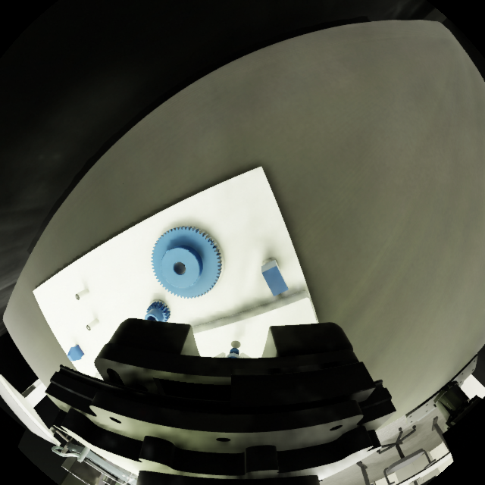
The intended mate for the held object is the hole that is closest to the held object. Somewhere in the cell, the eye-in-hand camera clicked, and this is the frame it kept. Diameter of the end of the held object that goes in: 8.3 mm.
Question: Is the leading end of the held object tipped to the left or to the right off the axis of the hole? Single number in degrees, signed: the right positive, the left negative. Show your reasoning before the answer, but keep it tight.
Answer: Leading end at (234, 351)
10 mm back along its center line: (234, 355)
If it were straight, that would be at (233, 359)
The difference has a component of 0.1 px to the right
At about 1.22 px/mm, that's 0.1 / 1.22 = 0.1 mm
Its tail end leans asin(0.1 / 10) = 1° that way, so its leading end points to the left
=> -1
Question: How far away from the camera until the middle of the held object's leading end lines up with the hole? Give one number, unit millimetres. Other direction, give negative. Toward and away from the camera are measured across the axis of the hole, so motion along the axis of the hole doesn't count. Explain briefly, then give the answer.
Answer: Leading end at (234, 351), hole at (235, 344)
Gap along the axis ≈ 10.9 mm
Pushed straight in, it lands at (235, 344)
Its miss has a component of 0.2 px nearer to the camera
Scale that way ≈ 0.83 px/mm
Offset = 0.2 / 0.83 = 0.2 mm
=> +0.2
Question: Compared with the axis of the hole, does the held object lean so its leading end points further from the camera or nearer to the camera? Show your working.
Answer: Leading end at (234, 351)
10 mm back along its center line: (234, 355)
If it were straight, that would be at (233, 359)
The difference has a component of 3.0 px nearer to the camera
At about 0.86 px/mm, that's 3.0 / 0.86 = 3.5 mm
Its tail end leans asin(3.5 / 10) = 20° that way, so its leading end points further from the camera
=> further
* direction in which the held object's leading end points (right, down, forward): [0.01, 0.18, 0.98]
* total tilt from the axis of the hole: 21°
